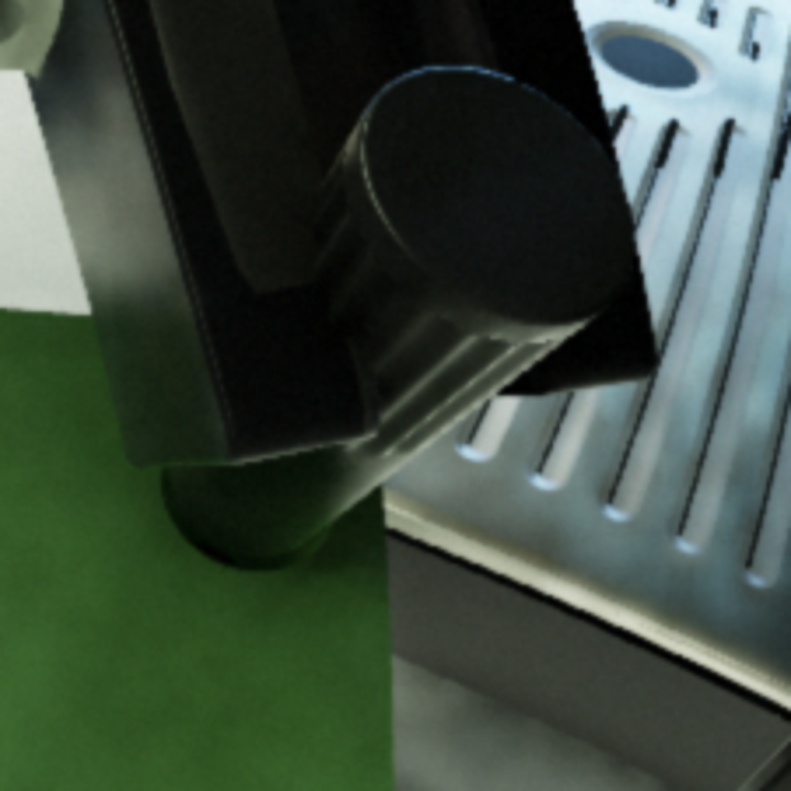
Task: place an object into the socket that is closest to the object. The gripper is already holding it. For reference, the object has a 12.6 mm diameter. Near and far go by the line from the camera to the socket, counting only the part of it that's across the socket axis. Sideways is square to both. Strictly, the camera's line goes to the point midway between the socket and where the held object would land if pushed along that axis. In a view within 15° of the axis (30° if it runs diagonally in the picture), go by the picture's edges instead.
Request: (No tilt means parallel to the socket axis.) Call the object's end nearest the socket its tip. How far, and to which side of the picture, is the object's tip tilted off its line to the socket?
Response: 5° to the left
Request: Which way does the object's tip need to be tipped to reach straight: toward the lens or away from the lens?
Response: Toward the lens, by 9°.
